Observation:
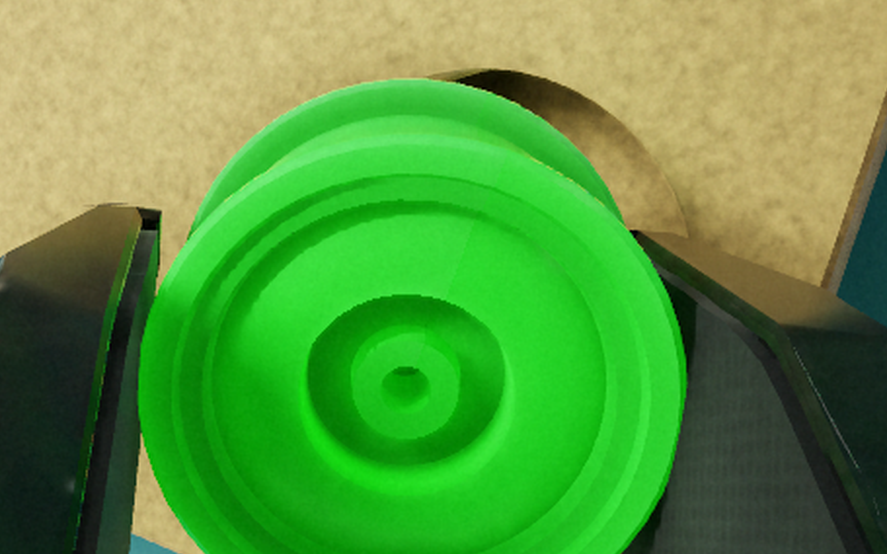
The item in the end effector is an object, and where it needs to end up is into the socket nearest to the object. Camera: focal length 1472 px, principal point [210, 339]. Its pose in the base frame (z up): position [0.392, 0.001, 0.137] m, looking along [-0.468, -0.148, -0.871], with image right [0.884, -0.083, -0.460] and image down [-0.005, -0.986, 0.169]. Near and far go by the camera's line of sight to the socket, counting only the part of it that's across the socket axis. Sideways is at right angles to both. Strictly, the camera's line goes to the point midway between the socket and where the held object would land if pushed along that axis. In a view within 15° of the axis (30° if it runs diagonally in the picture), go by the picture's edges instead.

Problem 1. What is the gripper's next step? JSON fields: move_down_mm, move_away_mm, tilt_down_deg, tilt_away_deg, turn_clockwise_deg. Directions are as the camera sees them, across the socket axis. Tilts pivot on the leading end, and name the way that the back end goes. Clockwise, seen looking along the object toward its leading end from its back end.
{"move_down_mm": 0.8, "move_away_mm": -1.4, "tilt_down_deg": -17, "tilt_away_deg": 15, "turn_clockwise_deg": 0}

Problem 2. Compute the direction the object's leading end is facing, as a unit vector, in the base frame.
[-0.33, 0.18, -0.93]

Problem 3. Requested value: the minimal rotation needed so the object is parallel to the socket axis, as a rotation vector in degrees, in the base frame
[-11, -20, 0]

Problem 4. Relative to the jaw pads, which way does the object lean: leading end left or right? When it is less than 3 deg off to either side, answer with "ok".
Right
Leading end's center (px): [403, 303]
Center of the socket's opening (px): [475, 282]
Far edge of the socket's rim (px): [302, 358]
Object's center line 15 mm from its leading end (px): [405, 374]
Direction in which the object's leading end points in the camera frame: [0.12, -0.33, 0.94]
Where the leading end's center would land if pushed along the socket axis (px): [457, 280]
